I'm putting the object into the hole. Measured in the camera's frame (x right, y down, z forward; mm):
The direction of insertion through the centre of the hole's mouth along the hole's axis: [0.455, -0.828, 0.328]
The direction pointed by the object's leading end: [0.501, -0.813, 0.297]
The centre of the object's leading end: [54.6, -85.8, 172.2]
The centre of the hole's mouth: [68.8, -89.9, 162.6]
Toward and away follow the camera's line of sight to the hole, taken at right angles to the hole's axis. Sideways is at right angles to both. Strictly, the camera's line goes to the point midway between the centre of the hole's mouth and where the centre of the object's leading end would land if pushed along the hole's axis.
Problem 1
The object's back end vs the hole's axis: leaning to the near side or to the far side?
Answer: Far side

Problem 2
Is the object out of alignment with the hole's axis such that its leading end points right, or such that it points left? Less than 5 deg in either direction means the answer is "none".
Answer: none

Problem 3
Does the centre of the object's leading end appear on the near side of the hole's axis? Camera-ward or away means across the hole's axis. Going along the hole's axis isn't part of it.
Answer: No

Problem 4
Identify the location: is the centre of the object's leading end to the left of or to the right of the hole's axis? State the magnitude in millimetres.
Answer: Left, 12 mm
